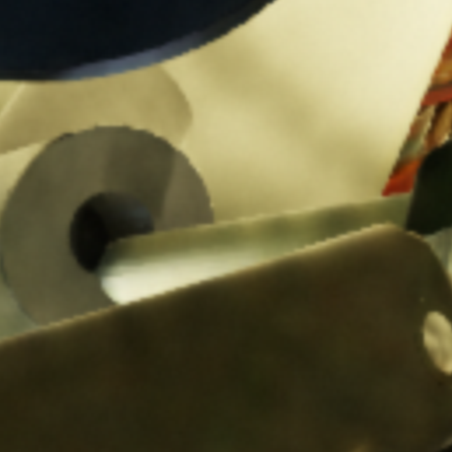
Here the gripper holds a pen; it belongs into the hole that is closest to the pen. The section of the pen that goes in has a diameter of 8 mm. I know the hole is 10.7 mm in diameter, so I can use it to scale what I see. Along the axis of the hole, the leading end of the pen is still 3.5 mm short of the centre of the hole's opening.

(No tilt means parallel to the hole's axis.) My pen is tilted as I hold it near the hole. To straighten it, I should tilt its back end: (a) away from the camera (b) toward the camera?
b

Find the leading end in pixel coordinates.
(125, 271)

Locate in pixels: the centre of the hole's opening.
(112, 233)

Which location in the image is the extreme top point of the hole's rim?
(108, 190)

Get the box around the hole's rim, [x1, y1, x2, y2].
[68, 190, 153, 277]

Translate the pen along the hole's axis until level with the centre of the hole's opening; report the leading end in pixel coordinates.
(115, 272)
